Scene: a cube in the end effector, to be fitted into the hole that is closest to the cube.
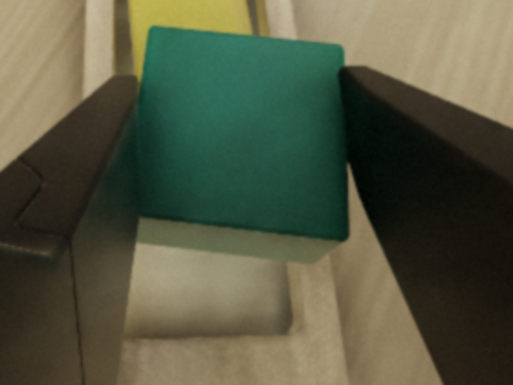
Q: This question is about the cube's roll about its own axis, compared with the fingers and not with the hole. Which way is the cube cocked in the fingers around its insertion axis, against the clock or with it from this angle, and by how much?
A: With the clock, 9°
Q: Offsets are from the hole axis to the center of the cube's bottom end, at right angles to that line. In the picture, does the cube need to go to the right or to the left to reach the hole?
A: It needs to go to the left.
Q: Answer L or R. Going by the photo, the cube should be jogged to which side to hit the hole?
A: L
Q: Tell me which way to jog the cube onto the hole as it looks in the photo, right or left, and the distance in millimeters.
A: Left, 3.3 millimeters
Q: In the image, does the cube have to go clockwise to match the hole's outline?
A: No.
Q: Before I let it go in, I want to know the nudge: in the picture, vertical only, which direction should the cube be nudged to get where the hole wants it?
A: Down
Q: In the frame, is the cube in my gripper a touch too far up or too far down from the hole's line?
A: up
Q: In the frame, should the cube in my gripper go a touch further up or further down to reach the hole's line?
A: down
